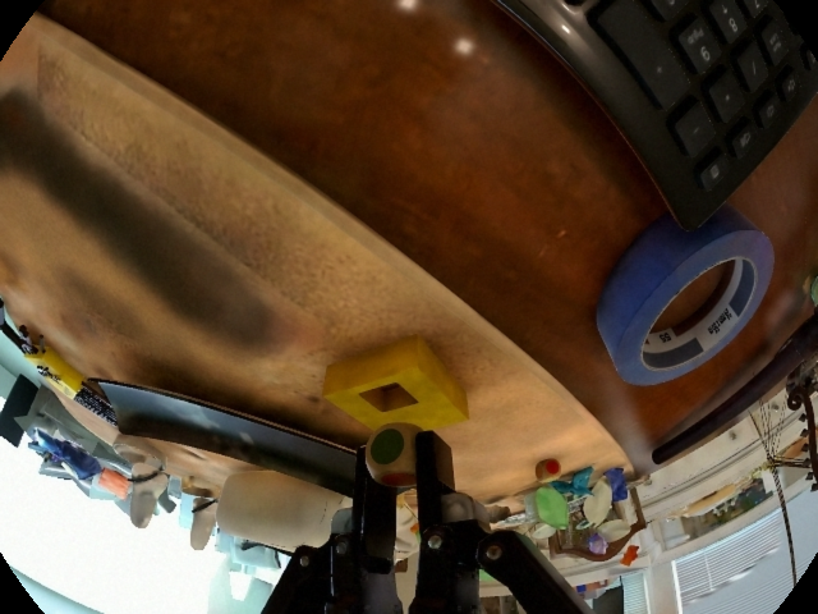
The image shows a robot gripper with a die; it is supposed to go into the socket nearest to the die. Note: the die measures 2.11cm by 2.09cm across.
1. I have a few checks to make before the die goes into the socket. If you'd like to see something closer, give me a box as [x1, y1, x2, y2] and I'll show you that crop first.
[340, 340, 520, 520]
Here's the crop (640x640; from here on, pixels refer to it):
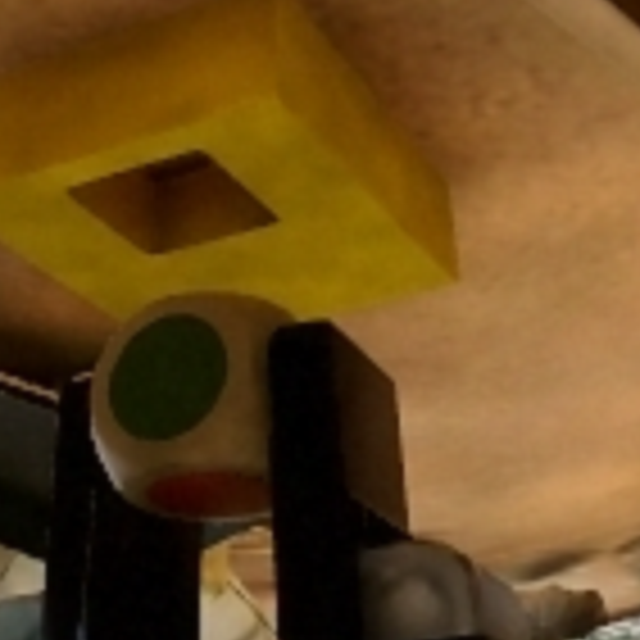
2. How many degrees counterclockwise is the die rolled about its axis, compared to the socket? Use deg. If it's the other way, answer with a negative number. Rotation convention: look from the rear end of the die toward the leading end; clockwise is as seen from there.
-1
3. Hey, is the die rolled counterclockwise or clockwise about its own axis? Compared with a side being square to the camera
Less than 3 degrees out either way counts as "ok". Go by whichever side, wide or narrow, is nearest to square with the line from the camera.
counterclockwise
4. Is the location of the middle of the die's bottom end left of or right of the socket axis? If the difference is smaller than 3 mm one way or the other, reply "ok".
right
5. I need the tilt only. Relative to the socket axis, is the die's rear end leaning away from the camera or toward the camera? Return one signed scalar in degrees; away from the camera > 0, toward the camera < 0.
-4
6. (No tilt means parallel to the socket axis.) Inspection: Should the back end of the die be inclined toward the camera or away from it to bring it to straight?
The back end should be inclined 4° away from the camera.
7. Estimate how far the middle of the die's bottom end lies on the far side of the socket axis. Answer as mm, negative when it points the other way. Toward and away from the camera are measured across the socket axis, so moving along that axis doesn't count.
-10.6
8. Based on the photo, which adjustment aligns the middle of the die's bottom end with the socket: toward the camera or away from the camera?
away
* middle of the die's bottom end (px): (214, 330)
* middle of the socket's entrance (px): (173, 206)
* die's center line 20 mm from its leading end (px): (213, 485)
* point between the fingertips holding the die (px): (230, 381)
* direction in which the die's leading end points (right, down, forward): [-0.01, -0.64, 0.76]
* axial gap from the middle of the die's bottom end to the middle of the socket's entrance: 22.9 mm
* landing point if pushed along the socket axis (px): (215, 167)
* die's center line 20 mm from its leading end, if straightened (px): (213, 489)
